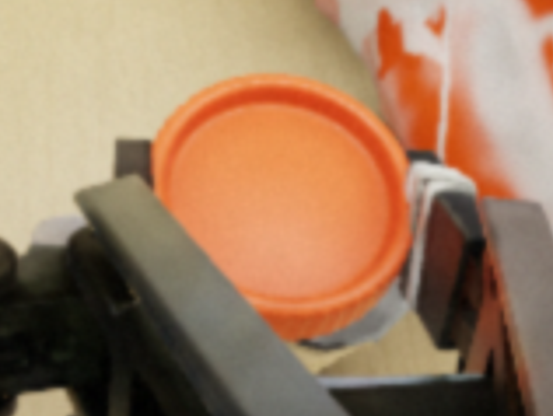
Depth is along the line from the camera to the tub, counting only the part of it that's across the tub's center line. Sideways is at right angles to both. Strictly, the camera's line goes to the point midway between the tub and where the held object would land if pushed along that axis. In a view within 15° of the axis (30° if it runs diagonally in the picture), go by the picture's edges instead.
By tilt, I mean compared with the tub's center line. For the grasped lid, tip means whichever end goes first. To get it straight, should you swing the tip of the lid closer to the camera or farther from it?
farther

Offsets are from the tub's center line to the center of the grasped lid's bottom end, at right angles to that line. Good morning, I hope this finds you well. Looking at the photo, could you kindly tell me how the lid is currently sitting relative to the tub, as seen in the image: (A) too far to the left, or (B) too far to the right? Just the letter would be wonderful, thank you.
A
